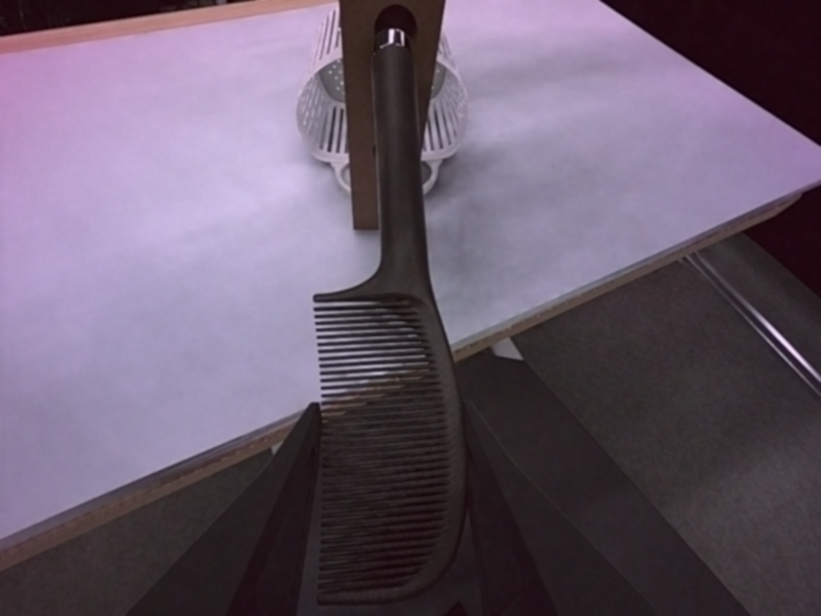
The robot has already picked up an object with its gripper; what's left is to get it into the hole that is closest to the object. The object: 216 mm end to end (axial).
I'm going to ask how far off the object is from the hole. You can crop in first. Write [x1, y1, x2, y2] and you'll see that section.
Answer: [270, 0, 480, 210]
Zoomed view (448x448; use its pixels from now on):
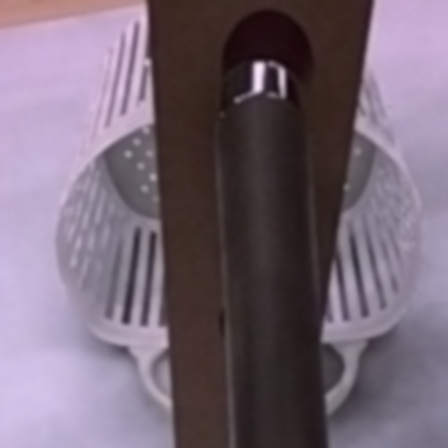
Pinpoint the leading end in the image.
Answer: (259, 100)
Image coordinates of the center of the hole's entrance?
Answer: (268, 68)
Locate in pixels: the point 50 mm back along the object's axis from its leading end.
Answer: (273, 315)
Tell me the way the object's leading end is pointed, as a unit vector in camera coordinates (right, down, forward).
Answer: [-0.06, -0.98, 0.19]
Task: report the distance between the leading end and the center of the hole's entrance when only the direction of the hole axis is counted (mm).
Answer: 13.7 mm
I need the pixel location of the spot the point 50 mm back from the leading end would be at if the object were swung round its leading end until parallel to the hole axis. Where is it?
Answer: (273, 253)
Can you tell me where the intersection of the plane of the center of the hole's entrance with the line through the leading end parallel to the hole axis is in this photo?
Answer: (256, 66)
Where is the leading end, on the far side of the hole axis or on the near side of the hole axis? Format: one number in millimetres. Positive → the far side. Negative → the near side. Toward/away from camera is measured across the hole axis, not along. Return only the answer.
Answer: -0.6
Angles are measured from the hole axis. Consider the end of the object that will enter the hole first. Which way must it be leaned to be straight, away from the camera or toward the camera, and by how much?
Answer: Away from the camera, 16.1°
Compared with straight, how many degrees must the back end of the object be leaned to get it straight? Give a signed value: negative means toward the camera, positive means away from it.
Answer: -16.1°
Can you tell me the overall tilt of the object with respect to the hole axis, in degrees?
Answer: 16.2°
